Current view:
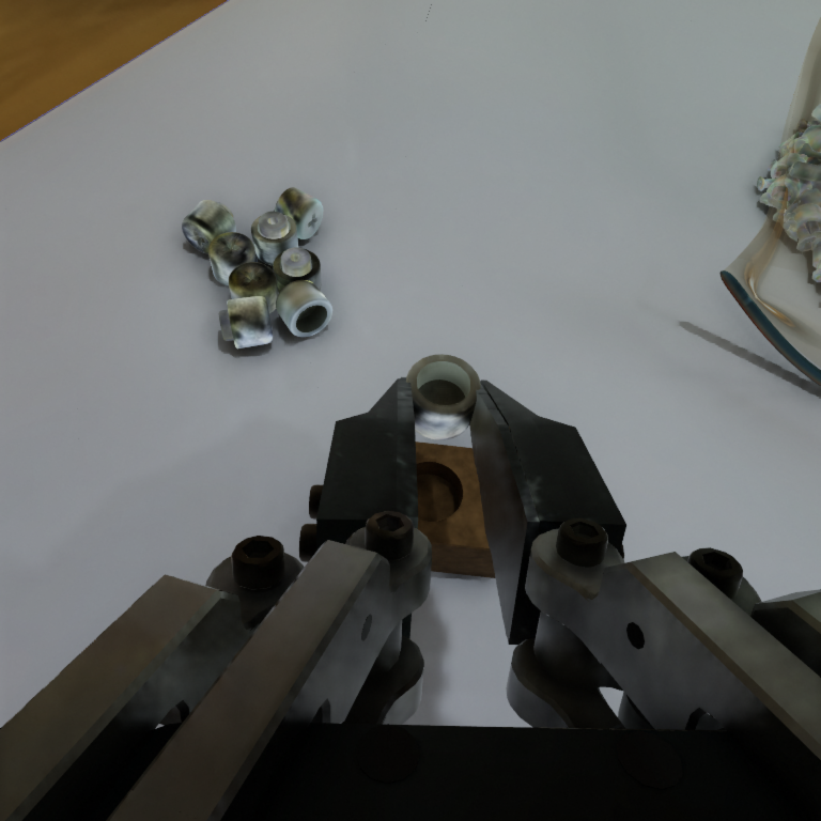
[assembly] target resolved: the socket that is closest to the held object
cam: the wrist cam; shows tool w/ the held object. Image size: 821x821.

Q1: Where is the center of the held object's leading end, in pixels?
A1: (438, 414)
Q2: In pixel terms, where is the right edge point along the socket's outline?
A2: (462, 497)
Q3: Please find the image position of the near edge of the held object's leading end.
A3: (432, 442)
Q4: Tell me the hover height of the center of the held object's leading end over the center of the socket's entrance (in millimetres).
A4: 26.7
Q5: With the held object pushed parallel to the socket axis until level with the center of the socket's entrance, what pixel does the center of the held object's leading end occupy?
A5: (426, 470)
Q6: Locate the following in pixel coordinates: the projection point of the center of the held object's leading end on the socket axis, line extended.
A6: (442, 436)
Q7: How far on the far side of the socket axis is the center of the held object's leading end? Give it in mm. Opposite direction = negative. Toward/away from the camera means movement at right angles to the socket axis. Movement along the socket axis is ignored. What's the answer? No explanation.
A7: 5.1
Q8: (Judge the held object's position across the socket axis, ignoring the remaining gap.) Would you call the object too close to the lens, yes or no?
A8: No
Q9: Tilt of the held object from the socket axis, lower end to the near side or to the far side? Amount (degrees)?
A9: 1° to the near side
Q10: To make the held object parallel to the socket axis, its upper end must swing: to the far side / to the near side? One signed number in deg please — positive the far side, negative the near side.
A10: -1
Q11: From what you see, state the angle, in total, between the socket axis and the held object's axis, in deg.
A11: 1
